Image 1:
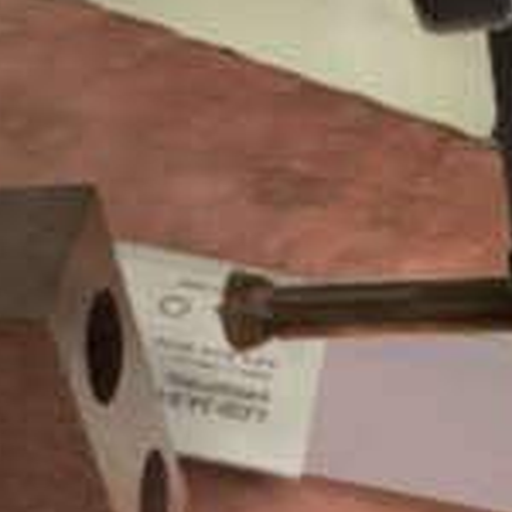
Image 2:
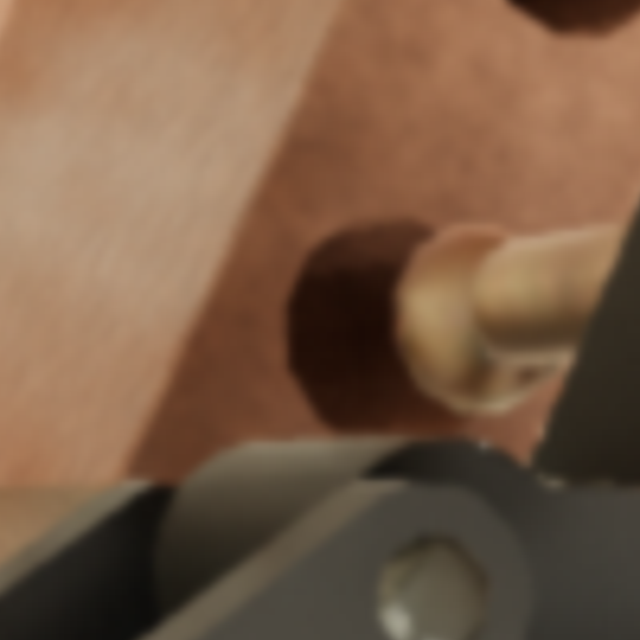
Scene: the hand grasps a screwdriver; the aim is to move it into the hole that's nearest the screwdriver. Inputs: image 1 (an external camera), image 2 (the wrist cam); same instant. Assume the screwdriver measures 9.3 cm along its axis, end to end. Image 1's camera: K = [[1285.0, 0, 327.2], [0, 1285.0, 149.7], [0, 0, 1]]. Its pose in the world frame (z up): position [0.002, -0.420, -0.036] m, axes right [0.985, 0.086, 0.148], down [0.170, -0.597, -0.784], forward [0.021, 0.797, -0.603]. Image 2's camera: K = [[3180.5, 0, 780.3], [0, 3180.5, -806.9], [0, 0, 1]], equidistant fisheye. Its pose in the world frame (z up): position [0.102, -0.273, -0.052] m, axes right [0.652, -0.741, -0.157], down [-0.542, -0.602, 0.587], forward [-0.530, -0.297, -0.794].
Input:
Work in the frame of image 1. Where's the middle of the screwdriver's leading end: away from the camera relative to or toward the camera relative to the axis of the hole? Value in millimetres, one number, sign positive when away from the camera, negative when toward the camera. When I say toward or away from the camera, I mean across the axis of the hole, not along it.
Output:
1
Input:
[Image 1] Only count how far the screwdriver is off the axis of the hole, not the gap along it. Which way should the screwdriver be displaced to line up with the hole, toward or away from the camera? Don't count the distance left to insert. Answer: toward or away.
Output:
toward
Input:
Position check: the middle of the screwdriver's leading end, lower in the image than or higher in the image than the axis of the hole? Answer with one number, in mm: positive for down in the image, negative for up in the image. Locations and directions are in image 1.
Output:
-3
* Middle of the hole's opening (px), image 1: (105, 346)
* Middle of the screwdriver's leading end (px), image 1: (228, 311)
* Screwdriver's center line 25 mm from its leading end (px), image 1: (488, 300)
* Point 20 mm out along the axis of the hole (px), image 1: (308, 340)
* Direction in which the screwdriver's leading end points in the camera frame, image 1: [-0.99, 0.06, 0.16]
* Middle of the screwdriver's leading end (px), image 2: (466, 319)
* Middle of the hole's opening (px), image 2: (393, 335)
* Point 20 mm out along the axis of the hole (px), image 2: (627, 301)
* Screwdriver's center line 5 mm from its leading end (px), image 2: (526, 312)
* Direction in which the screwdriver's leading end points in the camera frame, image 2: [-0.58, 0.35, 0.73]
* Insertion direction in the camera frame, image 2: [-0.58, 0.36, 0.73]
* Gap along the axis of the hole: 12 mm
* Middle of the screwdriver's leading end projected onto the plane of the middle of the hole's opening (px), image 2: (334, 338)
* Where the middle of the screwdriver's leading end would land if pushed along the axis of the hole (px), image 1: (107, 315)
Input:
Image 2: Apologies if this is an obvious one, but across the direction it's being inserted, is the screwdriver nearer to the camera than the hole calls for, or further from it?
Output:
nearer
